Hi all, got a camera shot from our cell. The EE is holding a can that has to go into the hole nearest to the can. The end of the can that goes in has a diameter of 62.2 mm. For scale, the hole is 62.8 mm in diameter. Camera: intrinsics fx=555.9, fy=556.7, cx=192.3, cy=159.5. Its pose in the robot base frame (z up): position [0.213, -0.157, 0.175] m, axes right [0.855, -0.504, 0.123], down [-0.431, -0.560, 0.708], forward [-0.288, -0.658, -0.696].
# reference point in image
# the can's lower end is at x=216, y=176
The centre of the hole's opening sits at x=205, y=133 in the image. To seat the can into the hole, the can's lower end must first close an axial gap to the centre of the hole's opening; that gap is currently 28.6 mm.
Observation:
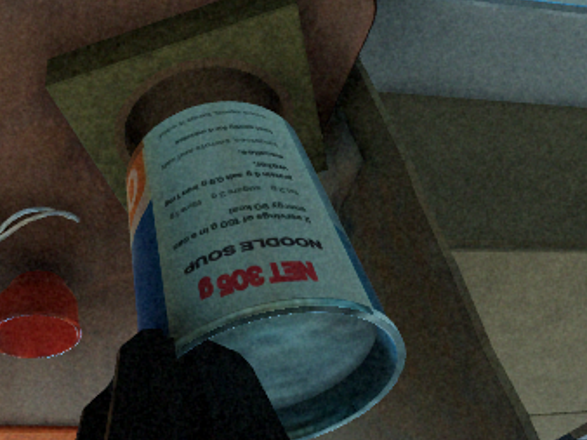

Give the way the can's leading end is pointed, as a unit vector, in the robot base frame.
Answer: [-0.08, -0.08, -0.99]
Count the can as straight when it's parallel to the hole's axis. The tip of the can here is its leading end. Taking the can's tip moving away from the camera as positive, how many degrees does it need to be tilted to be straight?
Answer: -6°
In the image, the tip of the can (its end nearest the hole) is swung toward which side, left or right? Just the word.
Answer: left
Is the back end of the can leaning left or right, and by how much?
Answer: Right, 2°
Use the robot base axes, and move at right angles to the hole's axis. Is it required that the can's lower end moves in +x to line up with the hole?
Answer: No
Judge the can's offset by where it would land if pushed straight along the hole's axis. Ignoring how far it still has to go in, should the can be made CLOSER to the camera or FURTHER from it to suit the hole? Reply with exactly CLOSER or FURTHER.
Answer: FURTHER
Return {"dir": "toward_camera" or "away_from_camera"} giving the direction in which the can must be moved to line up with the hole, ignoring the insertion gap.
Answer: {"dir": "away_from_camera"}
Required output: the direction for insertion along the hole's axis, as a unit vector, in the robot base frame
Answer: [0.00, 0.00, -1.00]
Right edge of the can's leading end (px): x=303, y=156
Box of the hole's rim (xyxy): [124, 67, 284, 187]
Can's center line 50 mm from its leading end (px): x=248, y=293
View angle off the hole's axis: 43°
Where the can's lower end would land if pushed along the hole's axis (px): x=204, y=122
